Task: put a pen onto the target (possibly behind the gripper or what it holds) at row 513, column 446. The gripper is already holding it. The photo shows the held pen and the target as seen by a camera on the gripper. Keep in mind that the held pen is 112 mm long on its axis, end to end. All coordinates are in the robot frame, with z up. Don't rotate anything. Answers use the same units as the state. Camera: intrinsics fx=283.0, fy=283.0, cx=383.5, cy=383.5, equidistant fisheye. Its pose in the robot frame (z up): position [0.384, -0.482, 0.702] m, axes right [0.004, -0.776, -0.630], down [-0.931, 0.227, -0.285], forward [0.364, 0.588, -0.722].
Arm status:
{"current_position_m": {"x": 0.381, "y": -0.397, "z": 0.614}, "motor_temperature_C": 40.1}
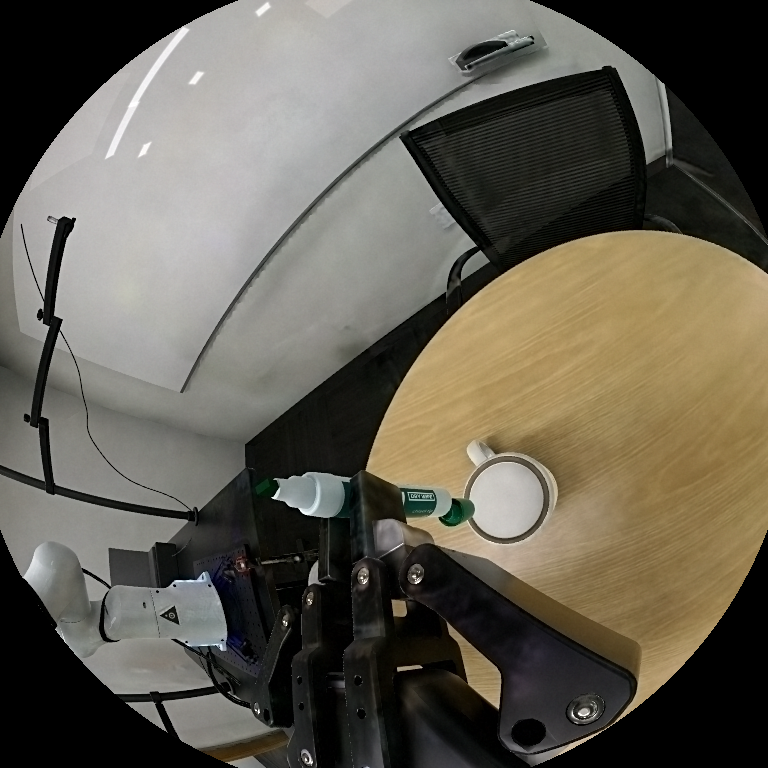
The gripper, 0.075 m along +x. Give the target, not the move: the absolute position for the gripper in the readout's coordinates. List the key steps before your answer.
Now at {"x": 0.381, "y": -0.397, "z": 0.614}
Move by {"x": 0.075, "y": 0.000, "z": 0.000}
x: 0.381 + 0.075 = 0.456
y: -0.397 + 0.000 = -0.397
z: 0.614 + 0.000 = 0.614
=> {"x": 0.456, "y": -0.397, "z": 0.614}

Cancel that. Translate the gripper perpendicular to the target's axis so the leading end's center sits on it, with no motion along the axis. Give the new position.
{"x": 0.373, "y": -0.400, "z": 0.614}
